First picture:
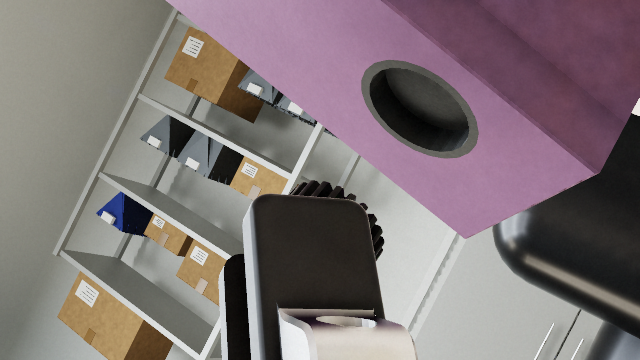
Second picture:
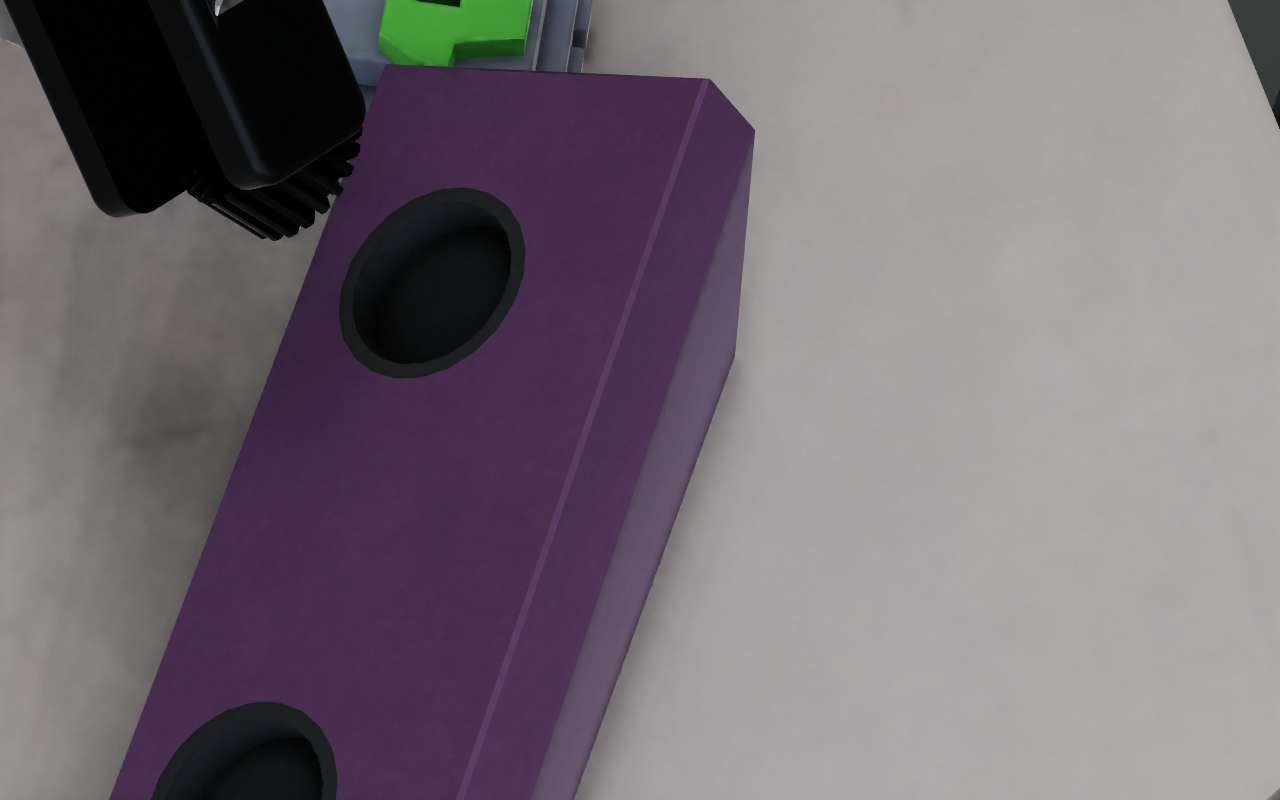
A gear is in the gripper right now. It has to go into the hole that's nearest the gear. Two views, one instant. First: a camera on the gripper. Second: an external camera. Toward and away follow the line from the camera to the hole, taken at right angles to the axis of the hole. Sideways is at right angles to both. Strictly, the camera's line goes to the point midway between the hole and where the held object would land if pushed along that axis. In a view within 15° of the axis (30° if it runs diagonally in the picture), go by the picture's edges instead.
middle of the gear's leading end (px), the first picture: (336, 222)
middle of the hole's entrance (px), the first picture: (417, 111)
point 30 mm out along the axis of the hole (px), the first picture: (344, 212)
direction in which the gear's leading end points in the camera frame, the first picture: [0.50, -0.61, 0.62]
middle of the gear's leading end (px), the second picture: (303, 166)
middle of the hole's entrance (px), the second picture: (431, 282)
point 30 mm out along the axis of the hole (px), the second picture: (314, 174)
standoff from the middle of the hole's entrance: 0.033 m
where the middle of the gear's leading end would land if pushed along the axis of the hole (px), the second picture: (431, 283)
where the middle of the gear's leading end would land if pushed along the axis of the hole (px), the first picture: (416, 111)
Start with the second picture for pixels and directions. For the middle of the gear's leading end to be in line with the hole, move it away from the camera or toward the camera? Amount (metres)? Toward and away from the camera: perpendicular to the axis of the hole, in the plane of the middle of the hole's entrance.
0.000 m
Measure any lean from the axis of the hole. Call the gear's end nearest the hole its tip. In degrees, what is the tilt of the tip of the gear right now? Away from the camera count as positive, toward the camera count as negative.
-9.9°
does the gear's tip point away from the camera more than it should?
no
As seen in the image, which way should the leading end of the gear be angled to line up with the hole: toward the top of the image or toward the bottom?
bottom
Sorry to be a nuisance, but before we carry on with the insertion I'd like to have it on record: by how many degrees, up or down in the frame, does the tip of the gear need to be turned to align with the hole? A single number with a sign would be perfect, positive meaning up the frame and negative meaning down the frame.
-8.4°
